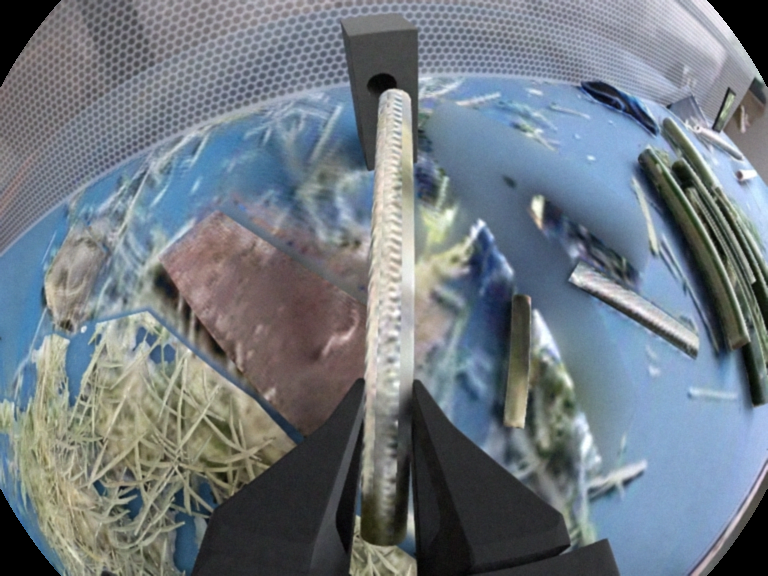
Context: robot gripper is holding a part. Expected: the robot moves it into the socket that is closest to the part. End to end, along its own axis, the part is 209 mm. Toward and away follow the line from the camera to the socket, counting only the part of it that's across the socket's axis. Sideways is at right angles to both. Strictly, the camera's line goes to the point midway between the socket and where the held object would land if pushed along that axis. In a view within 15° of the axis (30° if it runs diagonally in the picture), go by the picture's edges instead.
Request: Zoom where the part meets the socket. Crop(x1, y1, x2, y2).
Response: crop(290, 10, 470, 190)
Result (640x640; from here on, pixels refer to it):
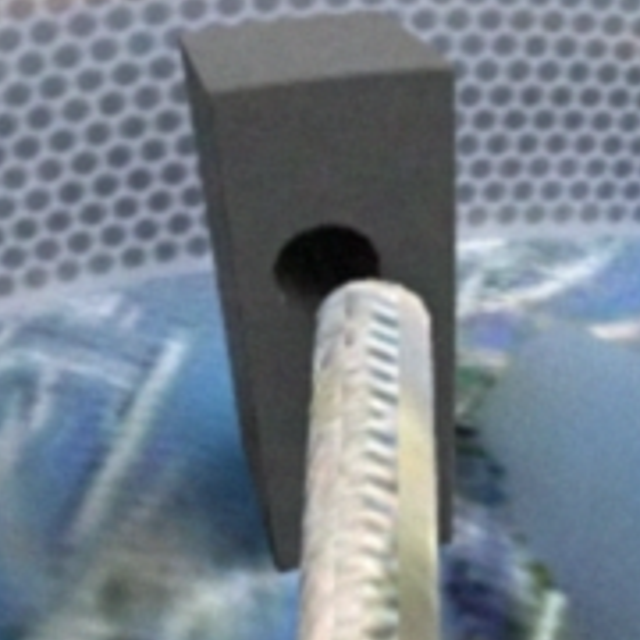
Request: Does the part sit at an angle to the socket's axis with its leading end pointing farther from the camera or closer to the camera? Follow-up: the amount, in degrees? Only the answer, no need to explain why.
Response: 5° closer
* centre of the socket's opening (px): [327, 271]
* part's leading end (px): [373, 322]
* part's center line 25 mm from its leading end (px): [371, 424]
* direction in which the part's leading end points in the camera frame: [0.03, -0.96, 0.28]
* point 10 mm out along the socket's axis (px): [338, 294]
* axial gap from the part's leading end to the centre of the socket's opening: 23.5 mm
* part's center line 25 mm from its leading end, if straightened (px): [413, 398]
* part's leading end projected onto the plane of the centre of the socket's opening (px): [343, 266]
